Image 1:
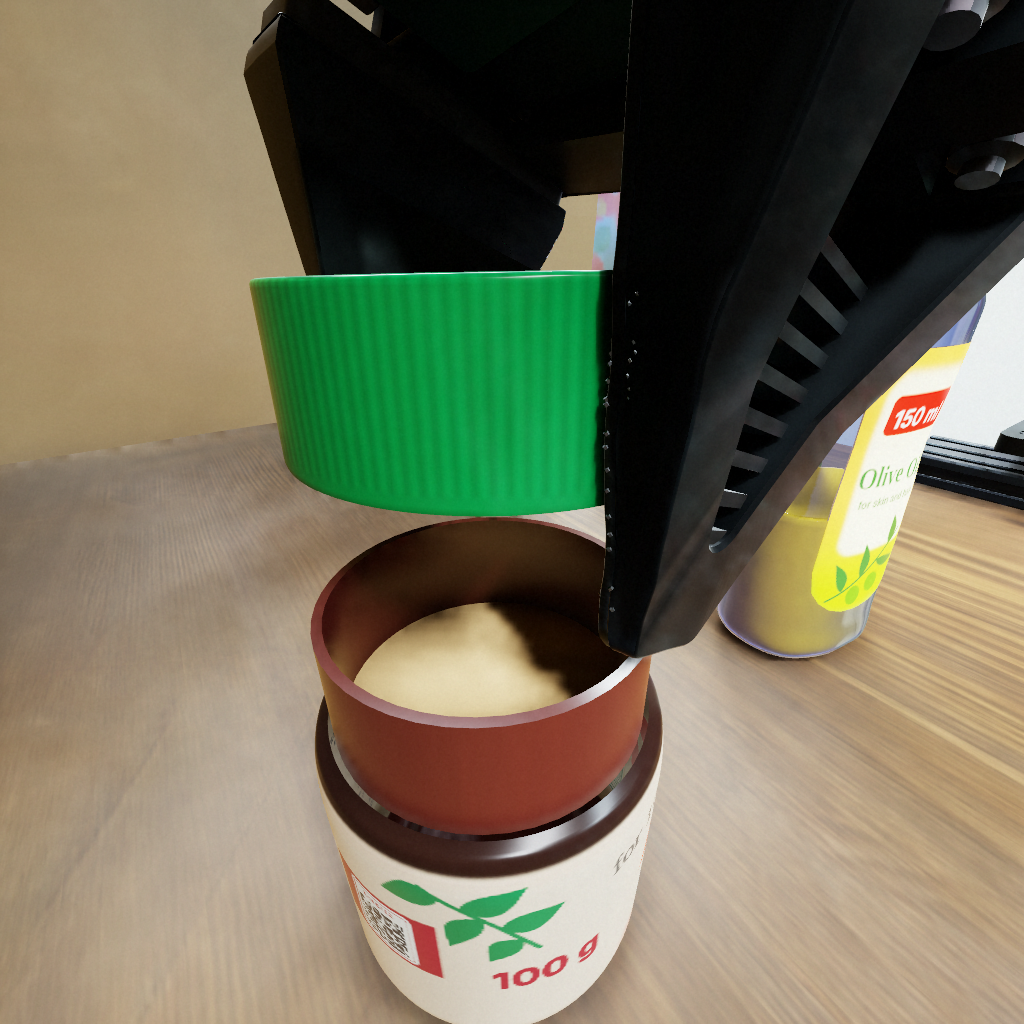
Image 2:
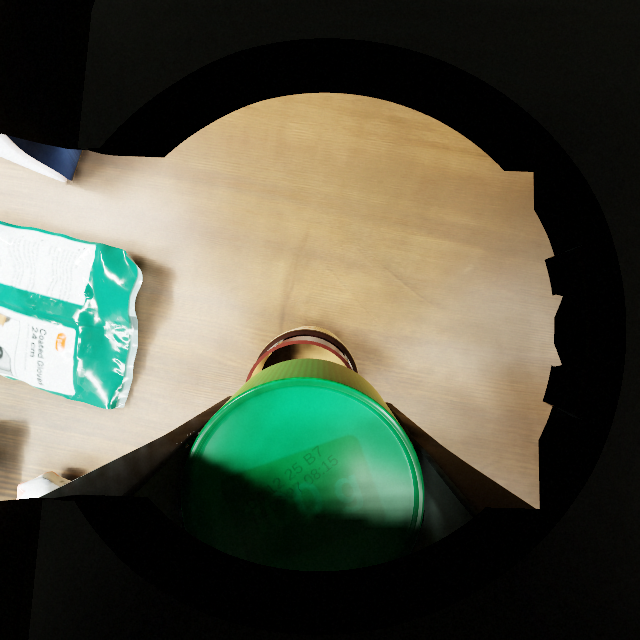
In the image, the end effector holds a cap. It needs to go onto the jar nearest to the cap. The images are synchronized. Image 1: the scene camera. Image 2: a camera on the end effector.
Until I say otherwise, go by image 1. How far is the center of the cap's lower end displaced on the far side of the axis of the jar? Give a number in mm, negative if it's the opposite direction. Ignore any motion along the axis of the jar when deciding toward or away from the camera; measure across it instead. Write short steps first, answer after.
Image 1: leading end at [498, 431], jar at [485, 590]
Image 2: leading end at [307, 446], jar at [301, 398]
Let g be the gap along the axis, d the offset away from image 1's camera, and s the offset to the right in image 1
s ≈ 3.2 mm
In image 1 it looks 26.7 mm out along the axis: 0.82 g + 0.57 d - 0.01 s = 26.7
In image 2 it looks 6.4 mm across the axis (right is positive): 0.89 d - 0.45 s = 6.4
Solving: g = 26.5 mm, d = 8.8 mm
Answer: 8.8
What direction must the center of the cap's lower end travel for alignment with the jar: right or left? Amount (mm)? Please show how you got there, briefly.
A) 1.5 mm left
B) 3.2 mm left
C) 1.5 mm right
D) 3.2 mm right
Leading end at [498, 431], jar at [485, 590]
Gap along the axis ≈ 26.5 mm
Pushed straight on, it lands at [502, 563]
Its miss has a component of 17.1 px right
Scale that way ≈ 5.35 px/mm
Offset = 17.1 / 5.35 = 3.2 mm
Answer: B
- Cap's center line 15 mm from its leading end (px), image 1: [495, 339]
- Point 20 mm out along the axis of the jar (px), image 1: [481, 487]
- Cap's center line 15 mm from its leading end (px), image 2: [304, 475]
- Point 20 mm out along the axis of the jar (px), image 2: [297, 417]
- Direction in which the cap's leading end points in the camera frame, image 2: [0.00, -0.03, 1.00]
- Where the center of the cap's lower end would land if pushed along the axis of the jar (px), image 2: [310, 414]
